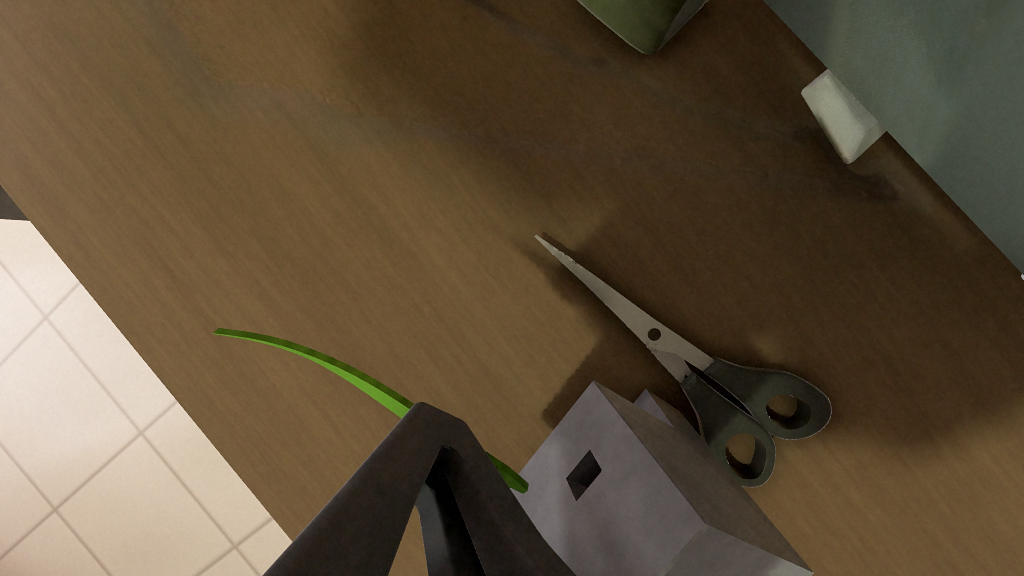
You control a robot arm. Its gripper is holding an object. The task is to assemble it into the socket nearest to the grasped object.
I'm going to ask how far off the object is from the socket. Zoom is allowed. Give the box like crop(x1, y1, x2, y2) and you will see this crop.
crop(440, 356, 660, 576)
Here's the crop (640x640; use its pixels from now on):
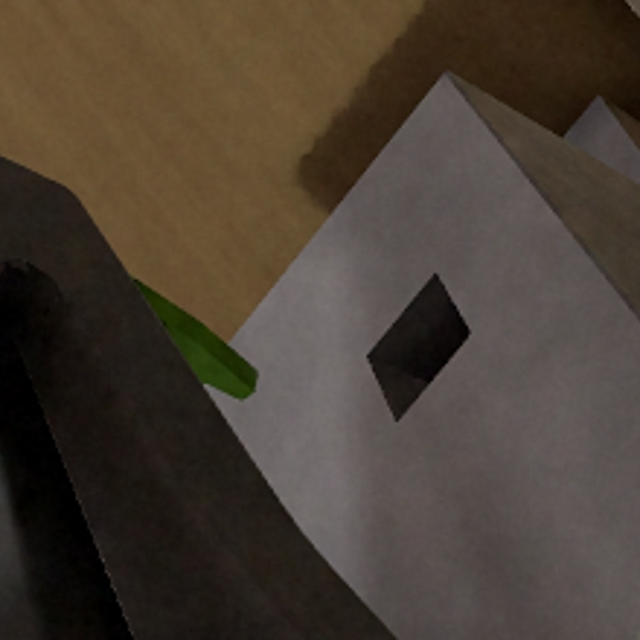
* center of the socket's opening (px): (416, 345)
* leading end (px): (250, 386)
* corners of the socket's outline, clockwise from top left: (435, 271), (472, 333), (396, 423), (366, 356)
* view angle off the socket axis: 46°
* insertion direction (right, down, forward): [0.78, 0.51, 0.36]
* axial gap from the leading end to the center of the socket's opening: 17 mm
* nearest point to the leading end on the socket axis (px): (283, 286)
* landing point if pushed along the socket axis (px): (390, 440)
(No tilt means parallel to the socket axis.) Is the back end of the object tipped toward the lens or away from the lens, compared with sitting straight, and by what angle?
Away from the lens, 14°
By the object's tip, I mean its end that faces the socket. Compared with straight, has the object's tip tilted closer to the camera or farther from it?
Closer to the camera.
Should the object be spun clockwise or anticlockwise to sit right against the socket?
anticlockwise
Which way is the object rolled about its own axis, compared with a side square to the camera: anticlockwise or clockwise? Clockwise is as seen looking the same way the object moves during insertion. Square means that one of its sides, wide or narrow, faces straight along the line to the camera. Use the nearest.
anticlockwise
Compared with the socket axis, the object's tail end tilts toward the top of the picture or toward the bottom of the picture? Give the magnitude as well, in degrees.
up, 9°
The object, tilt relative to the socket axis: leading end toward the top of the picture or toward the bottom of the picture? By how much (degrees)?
down, 9°
